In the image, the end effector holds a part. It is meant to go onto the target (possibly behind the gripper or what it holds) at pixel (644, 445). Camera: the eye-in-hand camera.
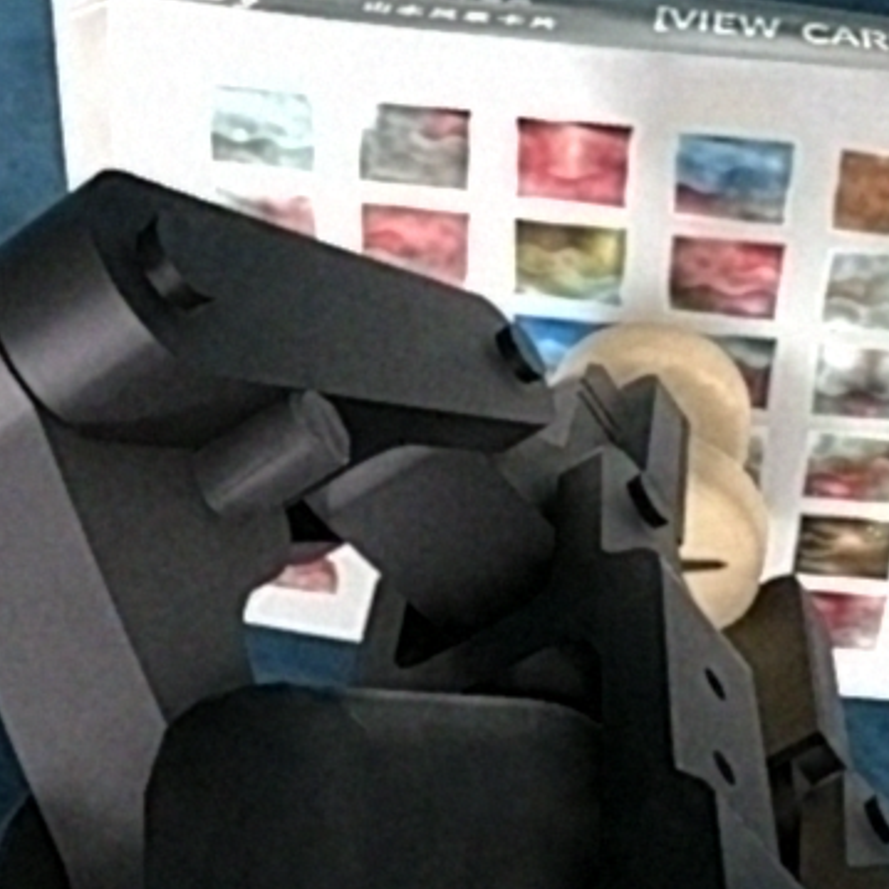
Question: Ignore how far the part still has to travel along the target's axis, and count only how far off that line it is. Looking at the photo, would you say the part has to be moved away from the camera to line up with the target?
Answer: No

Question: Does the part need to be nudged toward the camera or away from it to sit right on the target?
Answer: Toward it

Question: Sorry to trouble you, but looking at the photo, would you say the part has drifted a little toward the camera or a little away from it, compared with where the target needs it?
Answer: away

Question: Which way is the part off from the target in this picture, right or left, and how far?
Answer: Right, 3 mm

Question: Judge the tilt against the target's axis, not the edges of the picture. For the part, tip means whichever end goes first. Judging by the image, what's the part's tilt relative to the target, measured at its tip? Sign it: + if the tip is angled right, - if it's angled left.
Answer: 8°

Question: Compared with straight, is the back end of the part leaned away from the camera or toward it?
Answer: Toward the camera

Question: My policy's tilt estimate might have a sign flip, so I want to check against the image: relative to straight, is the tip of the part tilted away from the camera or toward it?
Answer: The tip is tilted away from the camera.
